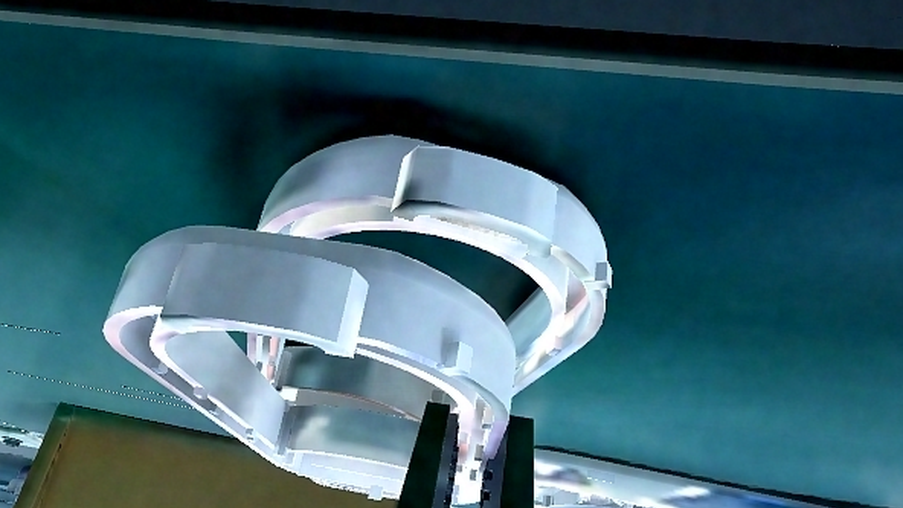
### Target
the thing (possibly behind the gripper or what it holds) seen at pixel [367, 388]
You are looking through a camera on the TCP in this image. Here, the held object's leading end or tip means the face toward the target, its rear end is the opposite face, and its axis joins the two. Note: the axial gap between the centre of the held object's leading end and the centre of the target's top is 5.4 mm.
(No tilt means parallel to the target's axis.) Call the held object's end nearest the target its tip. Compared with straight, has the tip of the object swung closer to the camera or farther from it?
closer
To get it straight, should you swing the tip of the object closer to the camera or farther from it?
farther
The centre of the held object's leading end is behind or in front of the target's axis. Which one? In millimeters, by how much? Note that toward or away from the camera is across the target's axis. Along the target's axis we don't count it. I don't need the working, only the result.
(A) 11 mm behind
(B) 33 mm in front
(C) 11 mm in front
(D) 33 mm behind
C
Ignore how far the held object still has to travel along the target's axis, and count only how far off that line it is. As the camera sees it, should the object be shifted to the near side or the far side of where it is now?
the far side
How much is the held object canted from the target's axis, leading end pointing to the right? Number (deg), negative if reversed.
0
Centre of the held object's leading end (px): (362, 394)
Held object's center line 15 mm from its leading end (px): (349, 456)
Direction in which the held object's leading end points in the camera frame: [0.19, -0.92, 0.34]
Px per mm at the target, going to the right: 3.9
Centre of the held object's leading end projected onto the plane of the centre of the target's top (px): (367, 373)
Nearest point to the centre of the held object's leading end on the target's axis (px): (363, 407)
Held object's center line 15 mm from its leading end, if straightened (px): (349, 455)
